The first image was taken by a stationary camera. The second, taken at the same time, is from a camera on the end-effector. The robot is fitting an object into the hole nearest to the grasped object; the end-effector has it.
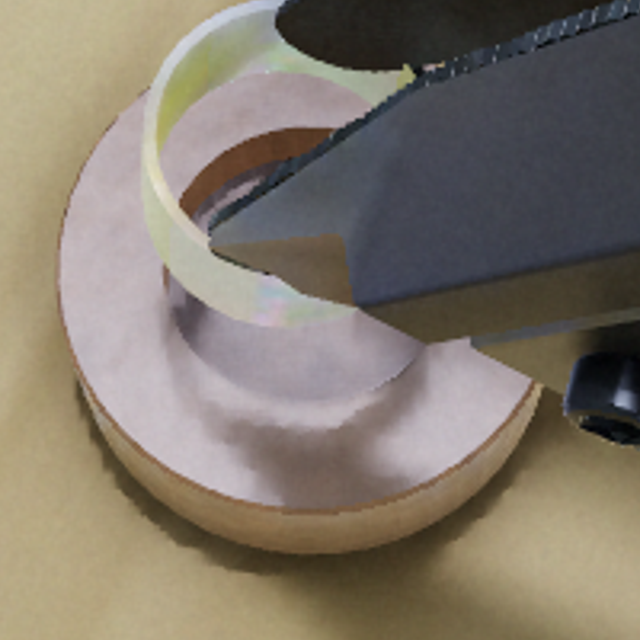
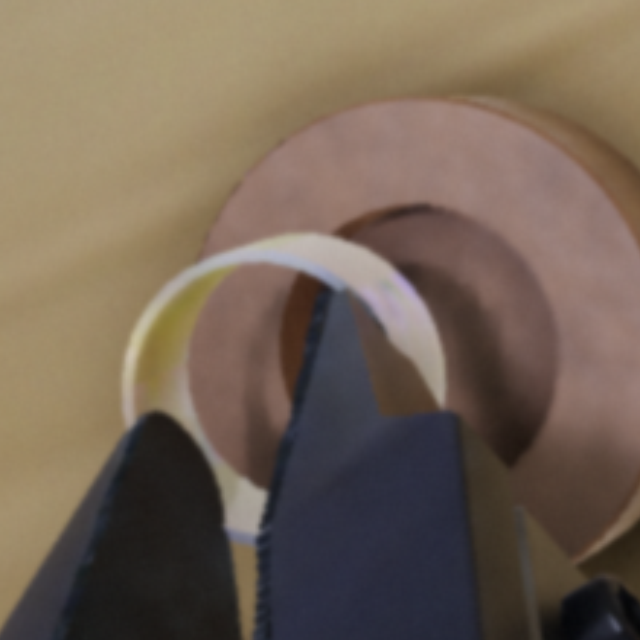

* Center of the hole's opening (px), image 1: [307, 261]
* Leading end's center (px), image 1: [284, 191]
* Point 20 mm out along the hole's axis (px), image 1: [301, 168]
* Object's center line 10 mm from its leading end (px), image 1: [293, 138]
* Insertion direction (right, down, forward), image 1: [0.09, 0.38, 0.92]
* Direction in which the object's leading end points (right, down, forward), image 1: [0.01, 0.38, 0.93]
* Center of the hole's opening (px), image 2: [416, 351]
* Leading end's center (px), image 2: [308, 373]
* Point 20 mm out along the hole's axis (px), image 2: [326, 374]
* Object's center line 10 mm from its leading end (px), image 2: [265, 396]
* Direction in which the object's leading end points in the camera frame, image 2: [0.32, 0.00, 0.95]
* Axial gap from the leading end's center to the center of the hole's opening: 19 mm
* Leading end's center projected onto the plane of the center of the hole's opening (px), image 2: [394, 351]
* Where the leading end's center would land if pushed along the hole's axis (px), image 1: [291, 277]

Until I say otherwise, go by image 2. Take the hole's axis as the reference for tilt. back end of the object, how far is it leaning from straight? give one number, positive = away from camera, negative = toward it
-3°

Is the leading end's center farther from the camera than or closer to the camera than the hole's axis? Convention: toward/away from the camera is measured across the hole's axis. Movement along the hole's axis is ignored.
Farther

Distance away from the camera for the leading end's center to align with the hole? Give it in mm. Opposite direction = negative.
-2

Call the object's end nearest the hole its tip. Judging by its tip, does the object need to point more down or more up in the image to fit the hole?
down

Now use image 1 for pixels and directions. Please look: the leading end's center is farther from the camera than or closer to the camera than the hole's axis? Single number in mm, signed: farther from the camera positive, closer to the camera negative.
-1

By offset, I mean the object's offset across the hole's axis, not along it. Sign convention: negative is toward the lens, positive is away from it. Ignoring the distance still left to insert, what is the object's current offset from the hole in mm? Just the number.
-1

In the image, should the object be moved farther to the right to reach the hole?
Yes

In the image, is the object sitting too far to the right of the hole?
No
